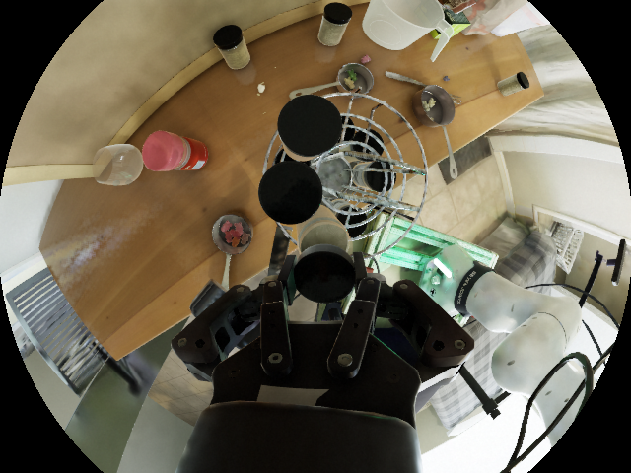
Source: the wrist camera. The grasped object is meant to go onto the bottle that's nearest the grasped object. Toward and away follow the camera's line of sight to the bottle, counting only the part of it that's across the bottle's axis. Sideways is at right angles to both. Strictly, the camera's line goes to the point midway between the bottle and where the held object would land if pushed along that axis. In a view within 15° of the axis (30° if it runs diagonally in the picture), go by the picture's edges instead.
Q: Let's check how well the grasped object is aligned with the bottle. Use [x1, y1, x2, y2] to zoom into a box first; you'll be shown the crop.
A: [270, 180, 420, 330]
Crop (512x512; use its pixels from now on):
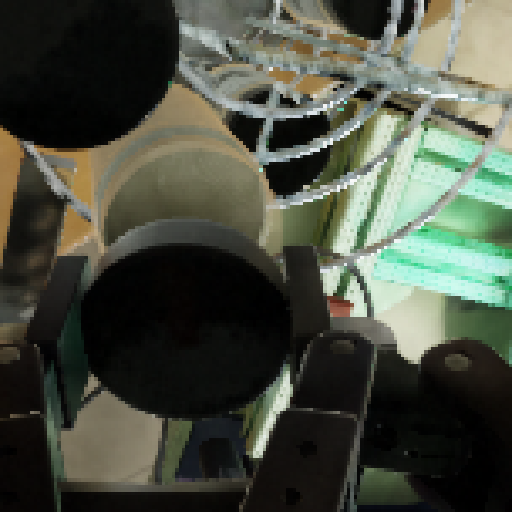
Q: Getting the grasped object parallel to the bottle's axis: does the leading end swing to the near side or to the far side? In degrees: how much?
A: Far side, 2 degrees
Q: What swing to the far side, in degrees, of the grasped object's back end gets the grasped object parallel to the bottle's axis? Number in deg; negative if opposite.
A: -2
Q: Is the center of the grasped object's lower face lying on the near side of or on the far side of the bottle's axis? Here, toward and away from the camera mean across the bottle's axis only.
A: Far side
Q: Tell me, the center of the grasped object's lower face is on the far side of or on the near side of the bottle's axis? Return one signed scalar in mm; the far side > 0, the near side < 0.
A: 13.5
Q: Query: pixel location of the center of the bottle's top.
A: [185, 219]
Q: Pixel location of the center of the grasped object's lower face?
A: [187, 309]
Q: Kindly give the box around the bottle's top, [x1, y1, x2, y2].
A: [106, 141, 263, 292]
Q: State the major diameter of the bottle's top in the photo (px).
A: 159 px
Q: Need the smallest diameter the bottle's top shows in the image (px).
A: 148 px
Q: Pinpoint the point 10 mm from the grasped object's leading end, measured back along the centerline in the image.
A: [184, 334]
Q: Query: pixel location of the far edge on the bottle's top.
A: [212, 287]
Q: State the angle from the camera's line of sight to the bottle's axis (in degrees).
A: 21 degrees
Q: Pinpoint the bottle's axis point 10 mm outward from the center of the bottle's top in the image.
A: [192, 233]
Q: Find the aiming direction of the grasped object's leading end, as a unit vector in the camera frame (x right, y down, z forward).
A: [0.09, -0.40, 0.91]
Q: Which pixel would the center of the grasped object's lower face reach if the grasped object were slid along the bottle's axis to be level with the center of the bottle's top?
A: [176, 279]
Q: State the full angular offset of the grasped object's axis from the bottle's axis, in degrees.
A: 13 degrees
